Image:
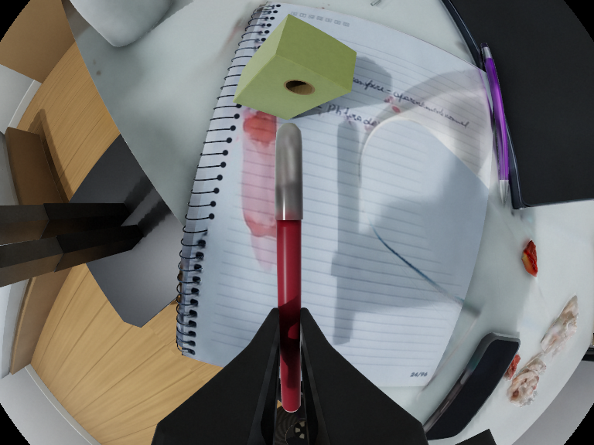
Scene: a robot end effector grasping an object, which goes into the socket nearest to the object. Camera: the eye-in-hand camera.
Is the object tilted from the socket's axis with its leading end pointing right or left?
Left
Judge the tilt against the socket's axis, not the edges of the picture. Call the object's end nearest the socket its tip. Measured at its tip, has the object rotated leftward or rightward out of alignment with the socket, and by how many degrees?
Leftward, 11°
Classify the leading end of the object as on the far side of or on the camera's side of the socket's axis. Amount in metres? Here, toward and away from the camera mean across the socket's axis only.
0.0002 m to the camera's side
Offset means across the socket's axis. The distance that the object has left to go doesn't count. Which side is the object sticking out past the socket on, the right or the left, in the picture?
left
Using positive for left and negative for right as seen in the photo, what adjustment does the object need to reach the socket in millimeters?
-0.8 mm
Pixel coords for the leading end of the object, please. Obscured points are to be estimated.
x=289, y=123
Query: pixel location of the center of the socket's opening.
x=299, y=87
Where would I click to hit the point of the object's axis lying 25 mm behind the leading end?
x=288, y=181
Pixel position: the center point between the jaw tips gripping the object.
x=289, y=317
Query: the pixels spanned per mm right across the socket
2.3
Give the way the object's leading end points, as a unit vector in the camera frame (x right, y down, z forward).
[0.00, -1.00, -0.07]
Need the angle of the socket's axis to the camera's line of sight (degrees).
61
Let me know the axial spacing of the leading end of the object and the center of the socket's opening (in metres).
0.0186
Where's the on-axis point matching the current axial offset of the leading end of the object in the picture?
x=290, y=124
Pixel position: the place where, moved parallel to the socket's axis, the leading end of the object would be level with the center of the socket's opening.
x=297, y=87
